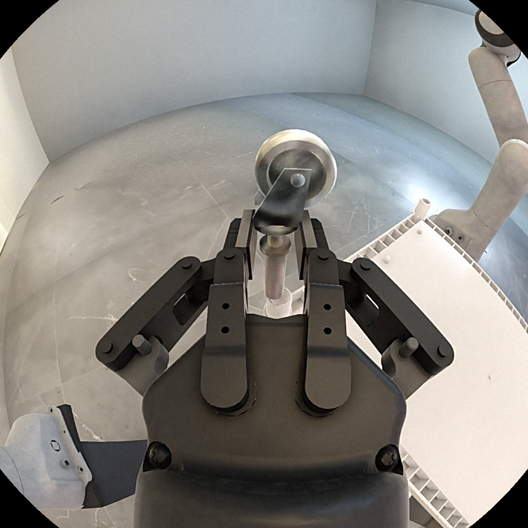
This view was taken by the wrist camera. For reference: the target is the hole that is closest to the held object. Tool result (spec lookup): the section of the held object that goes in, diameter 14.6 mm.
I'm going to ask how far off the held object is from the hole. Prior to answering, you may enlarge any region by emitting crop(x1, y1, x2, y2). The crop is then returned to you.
crop(230, 240, 330, 340)
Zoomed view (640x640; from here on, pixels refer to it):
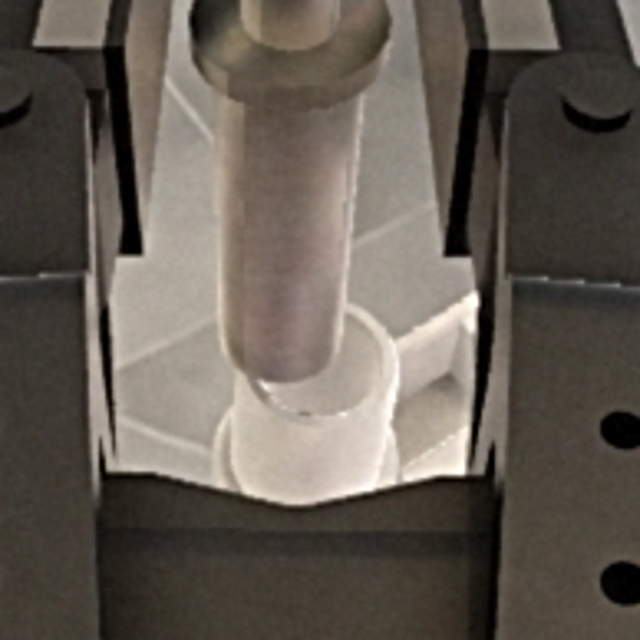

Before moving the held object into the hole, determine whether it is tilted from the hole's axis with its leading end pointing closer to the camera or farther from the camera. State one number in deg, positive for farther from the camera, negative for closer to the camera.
-4.0

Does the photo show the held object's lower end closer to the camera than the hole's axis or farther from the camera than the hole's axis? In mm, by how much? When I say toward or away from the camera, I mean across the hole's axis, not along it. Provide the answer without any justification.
1 mm closer

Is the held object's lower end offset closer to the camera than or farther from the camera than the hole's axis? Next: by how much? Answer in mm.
1 mm closer
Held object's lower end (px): [280, 345]
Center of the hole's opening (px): [319, 360]
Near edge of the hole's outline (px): [313, 414]
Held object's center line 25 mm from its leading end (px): [288, 212]
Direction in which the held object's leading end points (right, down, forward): [0.00, 0.67, 0.74]
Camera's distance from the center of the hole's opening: 18.2 cm
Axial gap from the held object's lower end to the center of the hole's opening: 4 mm
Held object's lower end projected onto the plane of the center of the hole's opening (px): [278, 360]
